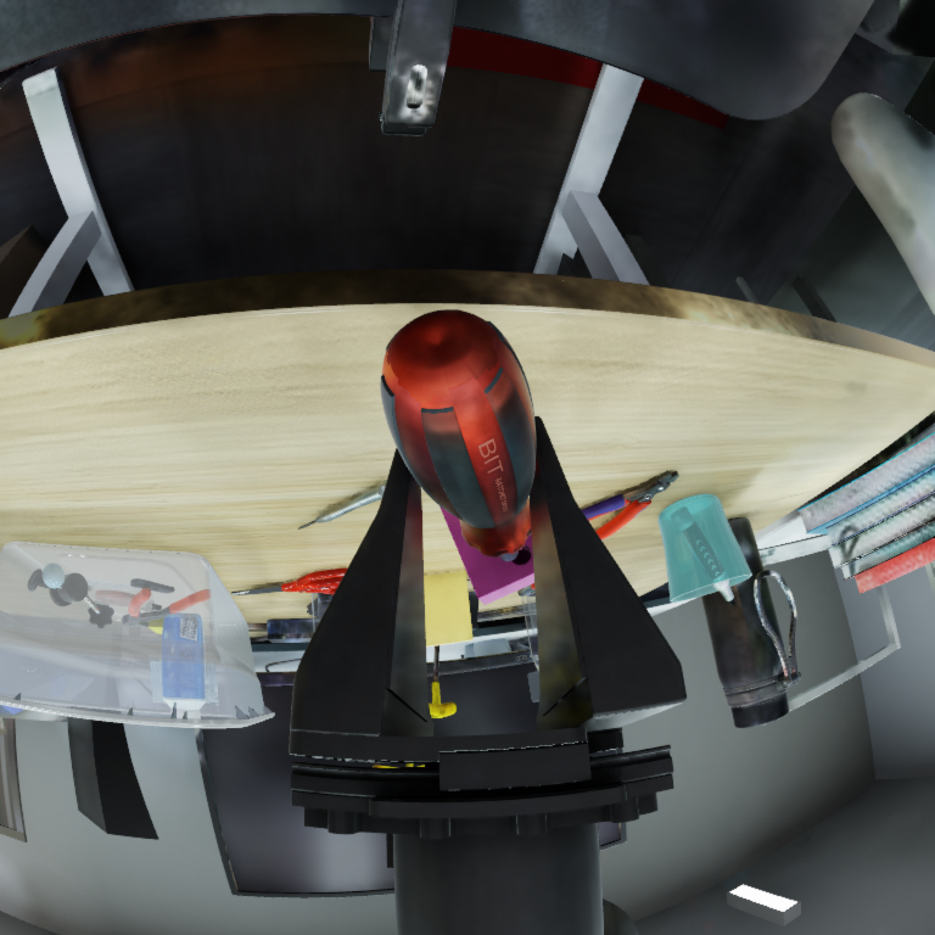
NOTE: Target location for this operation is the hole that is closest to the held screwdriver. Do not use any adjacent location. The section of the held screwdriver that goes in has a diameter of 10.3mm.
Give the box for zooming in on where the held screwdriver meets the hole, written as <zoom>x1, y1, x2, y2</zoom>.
<zoom>450, 470, 580, 600</zoom>
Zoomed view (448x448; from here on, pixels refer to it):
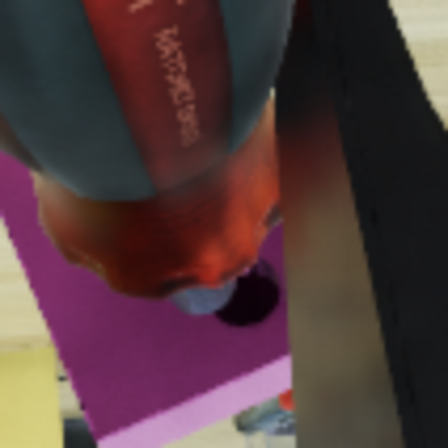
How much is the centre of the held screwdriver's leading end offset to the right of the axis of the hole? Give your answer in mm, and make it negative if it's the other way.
-5.2
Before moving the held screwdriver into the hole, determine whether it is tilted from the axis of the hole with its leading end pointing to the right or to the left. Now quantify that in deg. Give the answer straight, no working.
Left, 1°
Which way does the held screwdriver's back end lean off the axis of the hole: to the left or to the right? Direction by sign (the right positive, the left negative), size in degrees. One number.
1
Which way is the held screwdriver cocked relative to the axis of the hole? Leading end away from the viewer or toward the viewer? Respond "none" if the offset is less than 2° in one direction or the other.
Away
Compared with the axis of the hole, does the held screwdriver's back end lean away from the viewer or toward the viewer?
Toward
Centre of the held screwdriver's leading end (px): (199, 279)
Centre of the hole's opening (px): (242, 289)
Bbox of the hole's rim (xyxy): [205, 254, 280, 326]
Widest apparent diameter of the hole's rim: 76 px
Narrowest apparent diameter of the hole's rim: 72 px
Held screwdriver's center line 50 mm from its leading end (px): (165, 179)
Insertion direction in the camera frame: [0.19, 0.42, 0.89]
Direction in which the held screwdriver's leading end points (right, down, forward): [0.15, 0.39, 0.91]
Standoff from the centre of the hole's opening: 14.6 mm
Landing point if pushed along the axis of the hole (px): (210, 304)
